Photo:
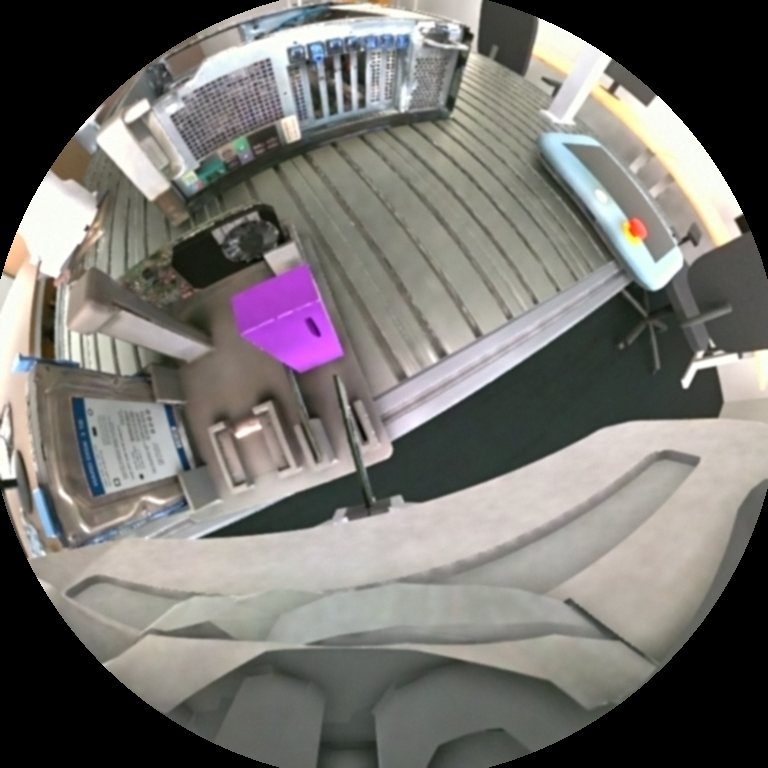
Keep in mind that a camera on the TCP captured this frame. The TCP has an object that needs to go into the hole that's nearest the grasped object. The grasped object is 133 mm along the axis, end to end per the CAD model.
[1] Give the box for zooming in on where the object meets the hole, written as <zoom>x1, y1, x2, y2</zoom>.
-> <zoom>200, 210, 530, 540</zoom>
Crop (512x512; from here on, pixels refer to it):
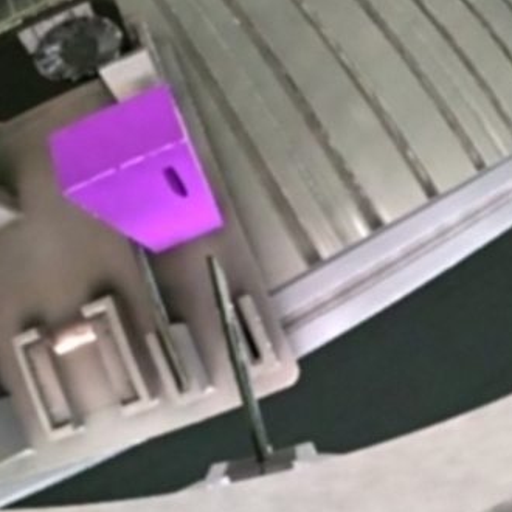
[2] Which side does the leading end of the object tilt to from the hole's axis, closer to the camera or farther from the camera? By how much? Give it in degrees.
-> Farther, 2 degrees
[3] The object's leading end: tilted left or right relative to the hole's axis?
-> Right
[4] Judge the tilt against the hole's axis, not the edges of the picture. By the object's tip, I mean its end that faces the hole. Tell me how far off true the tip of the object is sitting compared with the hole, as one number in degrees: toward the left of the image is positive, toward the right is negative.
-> -8°
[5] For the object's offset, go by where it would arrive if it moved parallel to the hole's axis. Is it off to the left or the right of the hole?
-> right
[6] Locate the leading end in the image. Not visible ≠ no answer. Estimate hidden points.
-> (215, 264)
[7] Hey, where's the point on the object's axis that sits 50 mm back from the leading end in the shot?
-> (254, 419)
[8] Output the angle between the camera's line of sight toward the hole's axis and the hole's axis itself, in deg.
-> 69 degrees
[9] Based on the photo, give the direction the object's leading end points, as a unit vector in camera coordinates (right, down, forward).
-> [-0.25, -0.96, 0.13]
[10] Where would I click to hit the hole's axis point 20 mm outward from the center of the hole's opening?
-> (196, 238)
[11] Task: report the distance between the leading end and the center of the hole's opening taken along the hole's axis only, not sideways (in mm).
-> 30.7 mm
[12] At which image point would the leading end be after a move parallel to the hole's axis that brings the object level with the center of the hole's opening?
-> (183, 178)
